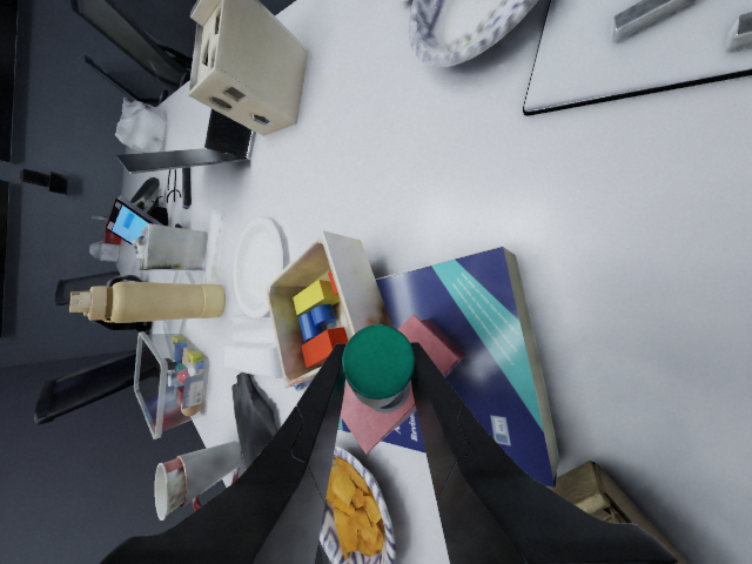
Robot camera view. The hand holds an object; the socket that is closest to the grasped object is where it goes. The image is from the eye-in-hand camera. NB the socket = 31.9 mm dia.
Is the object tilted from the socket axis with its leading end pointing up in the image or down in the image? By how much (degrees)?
8° down
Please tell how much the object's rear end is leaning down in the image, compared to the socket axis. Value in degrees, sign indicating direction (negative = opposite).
-8
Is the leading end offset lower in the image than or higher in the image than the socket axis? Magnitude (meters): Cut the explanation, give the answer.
0.0017 m higher
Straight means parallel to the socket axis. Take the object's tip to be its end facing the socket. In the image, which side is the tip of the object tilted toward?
Left
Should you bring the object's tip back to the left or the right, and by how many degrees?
The right, 12°
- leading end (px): (376, 380)
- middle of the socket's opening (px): (384, 384)
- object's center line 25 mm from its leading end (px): (376, 372)
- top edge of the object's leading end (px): (376, 355)
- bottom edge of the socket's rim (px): (385, 409)
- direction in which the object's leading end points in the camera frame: [0.00, 0.53, 0.85]
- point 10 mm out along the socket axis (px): (382, 383)
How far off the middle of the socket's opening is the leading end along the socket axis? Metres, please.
Hard to tell from nearly end-on: roughly 0.0150 to 0.0340 m. A side view would help.
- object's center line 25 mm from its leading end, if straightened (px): (367, 378)
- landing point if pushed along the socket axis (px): (384, 381)
